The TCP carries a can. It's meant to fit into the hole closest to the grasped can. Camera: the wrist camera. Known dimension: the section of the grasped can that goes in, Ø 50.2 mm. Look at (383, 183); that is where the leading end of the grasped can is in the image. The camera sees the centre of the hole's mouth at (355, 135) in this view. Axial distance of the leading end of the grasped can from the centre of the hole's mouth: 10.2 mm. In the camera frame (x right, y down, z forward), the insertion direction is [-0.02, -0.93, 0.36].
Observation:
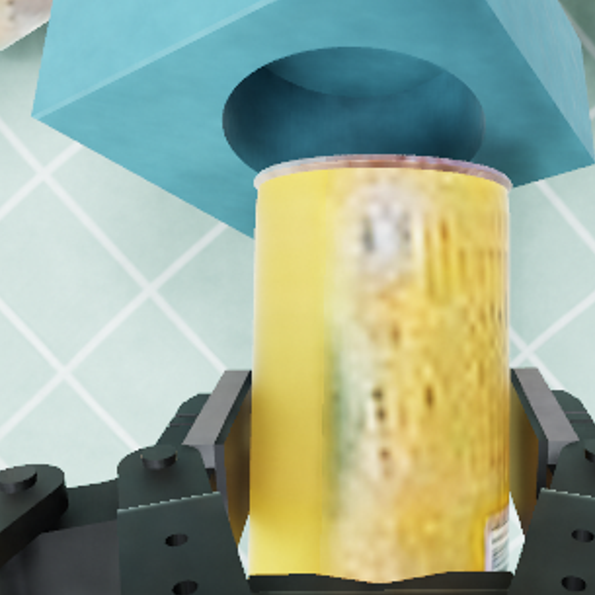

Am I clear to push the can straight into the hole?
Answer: No. Tilt the can's tail end 19° toward the viewer, pivoting on its leading end. Move the can 0.56 cm to the left and 0.13 cm toward the viewer. Then guide it straight in.
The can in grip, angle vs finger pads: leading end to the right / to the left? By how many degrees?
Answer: 1° right
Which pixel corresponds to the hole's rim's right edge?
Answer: (484, 135)
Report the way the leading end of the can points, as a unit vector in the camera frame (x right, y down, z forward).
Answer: [0.01, -1.00, 0.03]
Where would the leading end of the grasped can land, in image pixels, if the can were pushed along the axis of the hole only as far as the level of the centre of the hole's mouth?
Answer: (383, 138)
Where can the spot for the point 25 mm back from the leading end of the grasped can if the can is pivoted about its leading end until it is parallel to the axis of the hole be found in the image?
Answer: (384, 300)
